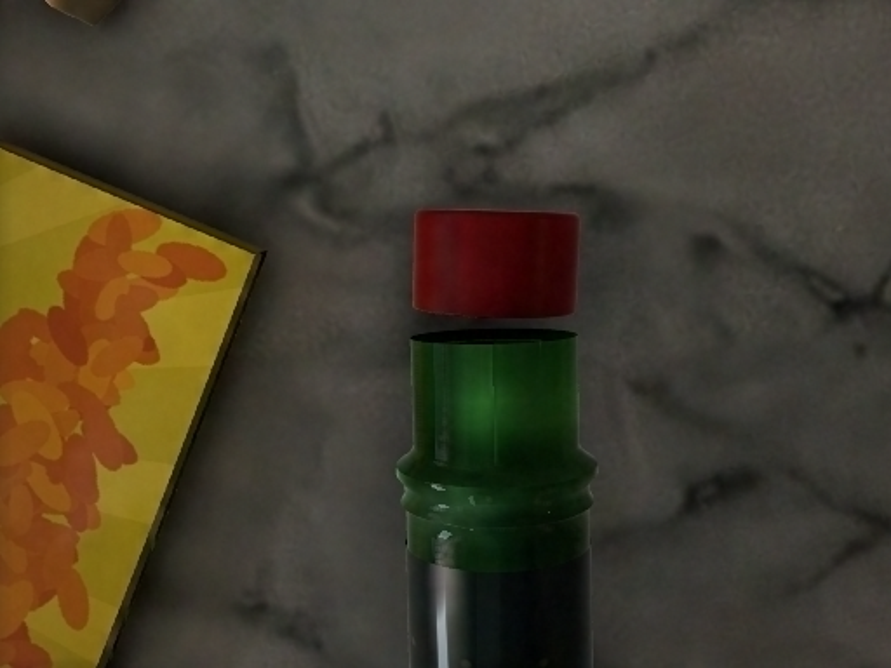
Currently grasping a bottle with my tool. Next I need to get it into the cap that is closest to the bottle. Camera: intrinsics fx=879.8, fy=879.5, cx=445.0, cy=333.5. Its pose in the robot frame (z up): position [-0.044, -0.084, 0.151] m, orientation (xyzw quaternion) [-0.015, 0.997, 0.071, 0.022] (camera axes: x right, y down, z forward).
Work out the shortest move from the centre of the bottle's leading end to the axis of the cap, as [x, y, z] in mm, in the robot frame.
[-0.1, 0.0, -9.0]
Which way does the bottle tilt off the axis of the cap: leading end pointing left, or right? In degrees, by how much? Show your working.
Leading end at (493, 335)
30 mm back along its center line: (498, 554)
If it were straight, that would be at (486, 549)
The difference has a component of 12.2 px right
At about 7.29 px/mm, that's 12.2 / 7.29 = 1.7 mm
Its tail end leans asin(1.7 / 30) = 3° that way, so its leading end points left
Final answer: 3° left
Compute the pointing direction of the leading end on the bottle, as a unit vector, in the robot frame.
[0.06, -1.00, -0.05]
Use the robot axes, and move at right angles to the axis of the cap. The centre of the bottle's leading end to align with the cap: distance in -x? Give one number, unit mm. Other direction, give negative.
0.1
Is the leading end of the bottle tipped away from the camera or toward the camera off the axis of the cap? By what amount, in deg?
3° away
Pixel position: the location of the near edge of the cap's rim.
(493, 317)
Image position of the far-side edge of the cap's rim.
(494, 300)
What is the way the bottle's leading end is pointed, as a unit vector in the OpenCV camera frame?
[-0.03, -1.00, -0.09]
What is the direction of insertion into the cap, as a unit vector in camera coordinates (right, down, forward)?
[0.03, -0.99, -0.14]
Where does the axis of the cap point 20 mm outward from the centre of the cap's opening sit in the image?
(489, 443)
